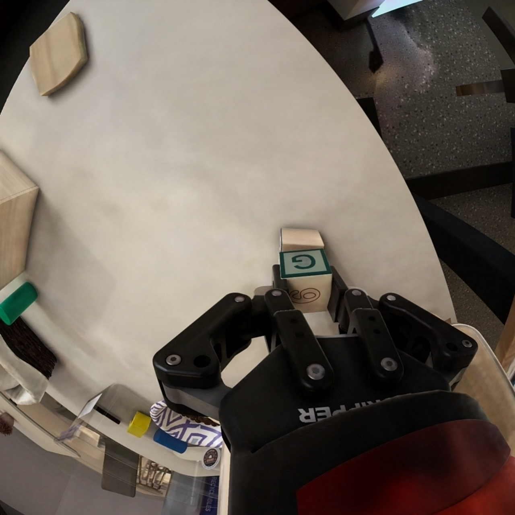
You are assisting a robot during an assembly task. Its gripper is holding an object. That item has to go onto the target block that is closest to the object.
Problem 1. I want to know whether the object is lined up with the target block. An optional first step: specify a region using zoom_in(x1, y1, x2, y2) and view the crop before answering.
zoom_in(240, 230, 340, 330)
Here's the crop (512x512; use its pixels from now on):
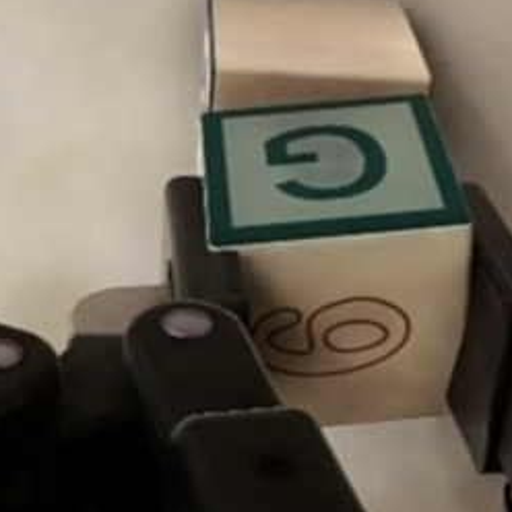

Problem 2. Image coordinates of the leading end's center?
(317, 195)

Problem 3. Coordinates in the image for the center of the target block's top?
(313, 172)

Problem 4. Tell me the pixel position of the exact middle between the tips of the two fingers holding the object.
(315, 246)

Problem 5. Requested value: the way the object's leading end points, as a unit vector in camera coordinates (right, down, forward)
[0.03, -0.52, 0.86]

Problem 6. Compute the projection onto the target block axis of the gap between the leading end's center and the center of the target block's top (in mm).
3 mm

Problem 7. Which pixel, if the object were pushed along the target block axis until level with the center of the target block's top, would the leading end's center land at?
(315, 185)

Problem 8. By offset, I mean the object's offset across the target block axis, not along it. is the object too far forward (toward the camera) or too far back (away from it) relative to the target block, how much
too far back, 2 mm

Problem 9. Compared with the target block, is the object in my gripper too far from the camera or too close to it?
It's too far from the camera.

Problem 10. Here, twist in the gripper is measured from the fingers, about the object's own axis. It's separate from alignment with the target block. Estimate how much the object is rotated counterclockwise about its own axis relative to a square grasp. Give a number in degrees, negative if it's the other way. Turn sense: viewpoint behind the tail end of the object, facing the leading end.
+9

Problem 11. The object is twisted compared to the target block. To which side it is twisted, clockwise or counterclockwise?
Counterclockwise

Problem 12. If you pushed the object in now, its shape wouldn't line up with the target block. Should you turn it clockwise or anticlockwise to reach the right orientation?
Turn it clockwise.

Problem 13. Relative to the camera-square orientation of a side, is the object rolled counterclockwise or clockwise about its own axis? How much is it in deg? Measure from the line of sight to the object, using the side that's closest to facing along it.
Clockwise, 7 deg

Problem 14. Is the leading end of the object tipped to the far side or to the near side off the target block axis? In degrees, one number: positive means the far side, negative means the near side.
-4
